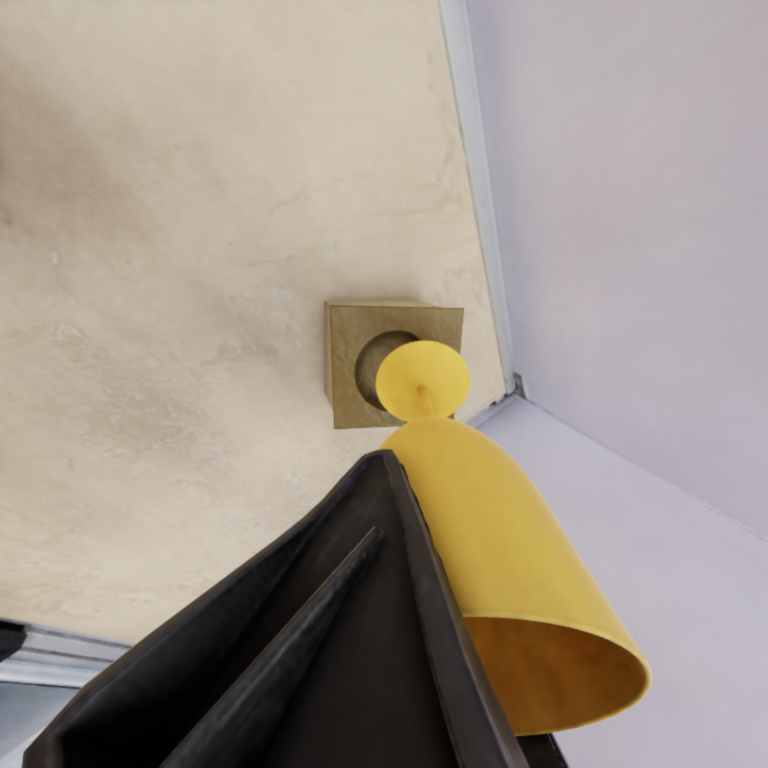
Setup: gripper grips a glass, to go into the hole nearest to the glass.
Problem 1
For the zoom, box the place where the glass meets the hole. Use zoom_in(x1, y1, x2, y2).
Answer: zoom_in(310, 338, 740, 768)
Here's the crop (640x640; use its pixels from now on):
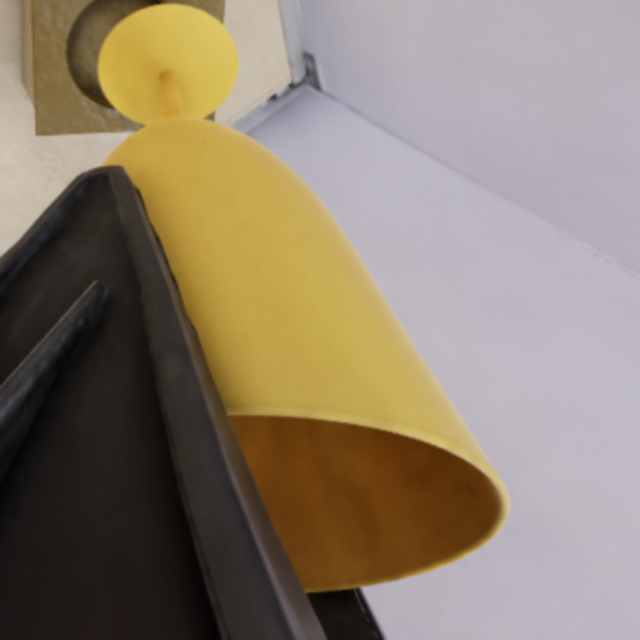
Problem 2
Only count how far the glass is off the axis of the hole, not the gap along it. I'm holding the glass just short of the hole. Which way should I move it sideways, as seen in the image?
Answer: Left.
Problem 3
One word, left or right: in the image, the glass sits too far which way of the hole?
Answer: right
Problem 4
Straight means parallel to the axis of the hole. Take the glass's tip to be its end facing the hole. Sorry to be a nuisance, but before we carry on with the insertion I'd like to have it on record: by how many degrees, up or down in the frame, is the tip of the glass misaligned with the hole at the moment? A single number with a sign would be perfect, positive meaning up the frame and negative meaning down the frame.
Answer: +13.7°
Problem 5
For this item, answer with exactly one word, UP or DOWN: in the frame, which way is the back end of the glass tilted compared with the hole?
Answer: DOWN
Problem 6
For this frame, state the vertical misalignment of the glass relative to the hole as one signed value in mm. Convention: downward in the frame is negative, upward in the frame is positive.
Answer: -1.8 mm
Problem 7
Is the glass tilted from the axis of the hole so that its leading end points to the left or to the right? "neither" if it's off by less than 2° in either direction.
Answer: right
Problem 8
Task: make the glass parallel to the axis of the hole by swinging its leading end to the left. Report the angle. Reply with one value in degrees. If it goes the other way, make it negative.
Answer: +11.7
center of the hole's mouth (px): [128, 52]
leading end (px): [166, 69]
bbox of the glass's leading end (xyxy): [98, 3, 237, 125]
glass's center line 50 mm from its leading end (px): [174, 123]
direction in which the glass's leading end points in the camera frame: [0.06, -0.48, 0.88]
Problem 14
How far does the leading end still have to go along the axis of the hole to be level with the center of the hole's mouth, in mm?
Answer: Can't tell exactly from this far: roughly 29 to 55 mm. A closer look would settle it.
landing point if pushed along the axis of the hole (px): [149, 54]
